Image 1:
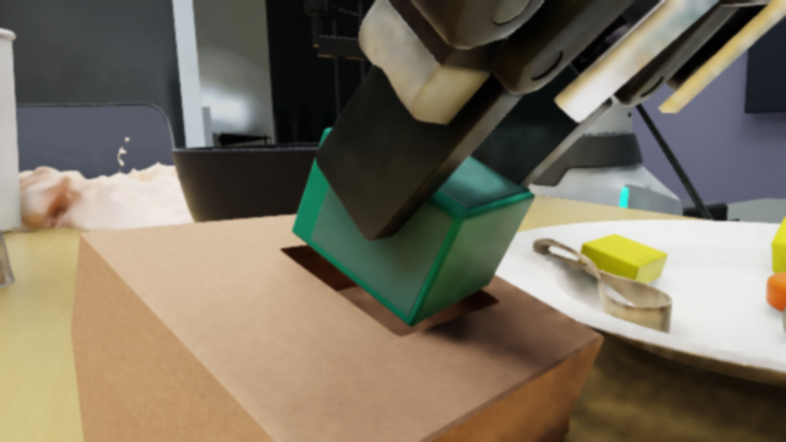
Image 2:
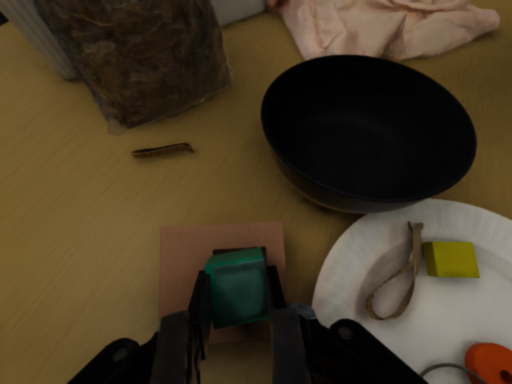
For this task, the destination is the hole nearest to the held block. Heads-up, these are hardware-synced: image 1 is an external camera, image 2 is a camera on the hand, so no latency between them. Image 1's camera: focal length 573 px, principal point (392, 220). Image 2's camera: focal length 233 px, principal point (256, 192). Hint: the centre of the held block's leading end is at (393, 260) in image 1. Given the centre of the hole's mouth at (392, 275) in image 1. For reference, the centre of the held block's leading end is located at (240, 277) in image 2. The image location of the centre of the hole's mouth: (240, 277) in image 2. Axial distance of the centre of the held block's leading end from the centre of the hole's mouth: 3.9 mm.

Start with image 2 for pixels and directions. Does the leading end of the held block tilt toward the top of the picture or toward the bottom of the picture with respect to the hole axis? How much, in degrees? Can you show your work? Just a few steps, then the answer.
Leading end at (240, 277)
20 mm back along its center line: (239, 288)
If it were straight, that would be at (239, 283)
The difference has a component of 5.6 px toward the bottom of the picture
At about 1.86 px/mm, that's 5.6 / 1.86 = 3.0 mm
Its tail end leans asin(3.0 / 20) = 9° that way, so its leading end points toward the top of the picture
=> 9 deg up
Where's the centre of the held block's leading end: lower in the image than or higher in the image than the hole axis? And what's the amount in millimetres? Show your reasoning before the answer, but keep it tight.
Leading end at (240, 277), hole at (240, 277)
Gap along the axis ≈ 3.9 mm
Pushed straight in, it lands at (240, 276)
Its miss has a component of 0.6 px toward the top of the picture
Scale that way ≈ 1.57 px/mm
Offset = 0.6 / 1.57 = 0.4 mm
=> 0.4 mm higher
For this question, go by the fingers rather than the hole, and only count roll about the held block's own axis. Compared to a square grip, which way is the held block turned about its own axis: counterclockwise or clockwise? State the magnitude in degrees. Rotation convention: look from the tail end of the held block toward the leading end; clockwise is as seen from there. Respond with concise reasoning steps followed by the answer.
Across its leading end, its midline runs from (214, 282) to (265, 272)
Square in the fingers, that would run from (214, 279) to (265, 275)
So it's rolled about 5° counterclockwise
=> 5 deg counterclockwise
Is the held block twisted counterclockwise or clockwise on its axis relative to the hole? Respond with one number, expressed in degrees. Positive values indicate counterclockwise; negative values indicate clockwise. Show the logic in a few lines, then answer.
Across its leading end, its midline runs from (214, 282) to (265, 272)
Matched to the hole, that would run from (214, 279) to (265, 275)
So it's rolled about 7° counterclockwise
=> 7
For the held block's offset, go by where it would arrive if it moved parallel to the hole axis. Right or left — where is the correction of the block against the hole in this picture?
Right
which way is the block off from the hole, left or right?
left
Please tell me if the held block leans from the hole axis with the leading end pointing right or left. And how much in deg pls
1 deg right
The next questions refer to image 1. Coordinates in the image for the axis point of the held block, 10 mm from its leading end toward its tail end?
(409, 223)
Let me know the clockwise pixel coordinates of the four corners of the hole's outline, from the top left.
(277, 248), (387, 233), (502, 301), (399, 337)
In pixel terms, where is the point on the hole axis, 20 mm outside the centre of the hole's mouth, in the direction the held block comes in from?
(416, 194)
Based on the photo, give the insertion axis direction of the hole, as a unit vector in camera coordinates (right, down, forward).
[-0.26, 0.91, 0.32]
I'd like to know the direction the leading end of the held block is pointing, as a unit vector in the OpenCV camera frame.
[-0.35, 0.84, 0.42]
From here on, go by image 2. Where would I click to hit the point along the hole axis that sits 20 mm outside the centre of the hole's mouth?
(240, 282)
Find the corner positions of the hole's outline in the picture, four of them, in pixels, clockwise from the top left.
(212, 249), (266, 246), (270, 305), (213, 309)
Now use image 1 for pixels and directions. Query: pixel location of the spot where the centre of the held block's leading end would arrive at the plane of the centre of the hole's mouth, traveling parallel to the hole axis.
(389, 275)
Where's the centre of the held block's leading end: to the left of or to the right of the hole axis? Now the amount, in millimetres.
0.7 mm left
